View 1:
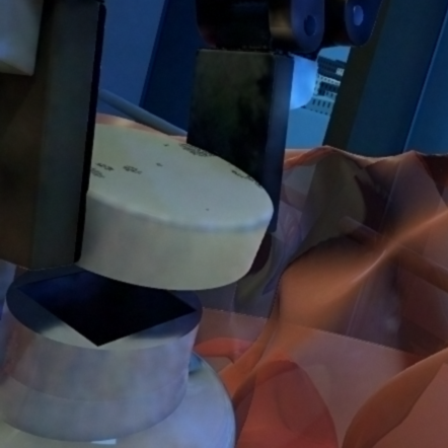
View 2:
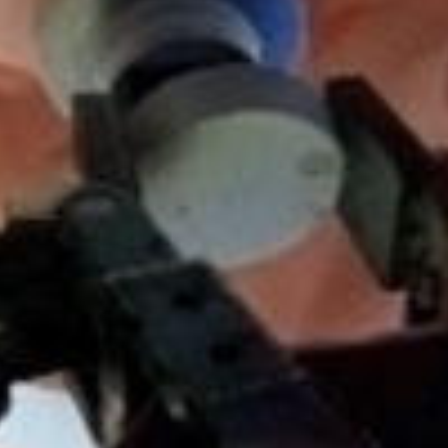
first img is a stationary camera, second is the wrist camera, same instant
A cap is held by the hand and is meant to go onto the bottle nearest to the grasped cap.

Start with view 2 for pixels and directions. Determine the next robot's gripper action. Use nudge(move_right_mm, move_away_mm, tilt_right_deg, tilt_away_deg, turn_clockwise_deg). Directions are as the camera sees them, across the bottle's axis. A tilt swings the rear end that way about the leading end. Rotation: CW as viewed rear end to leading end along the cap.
nudge(-3.9, -0.5, 0, -6, 0)
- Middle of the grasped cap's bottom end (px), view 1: (145,226)
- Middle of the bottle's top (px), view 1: (111,298)
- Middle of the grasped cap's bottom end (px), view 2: (221,150)
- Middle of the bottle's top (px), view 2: (188,109)
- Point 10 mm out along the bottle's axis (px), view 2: (196,143)
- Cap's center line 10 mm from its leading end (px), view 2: (232,192)
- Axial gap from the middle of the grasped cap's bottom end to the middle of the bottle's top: 12.9 mm
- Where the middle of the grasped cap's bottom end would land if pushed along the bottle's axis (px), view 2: (209,106)
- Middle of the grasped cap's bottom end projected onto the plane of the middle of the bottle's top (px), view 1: (128,292)
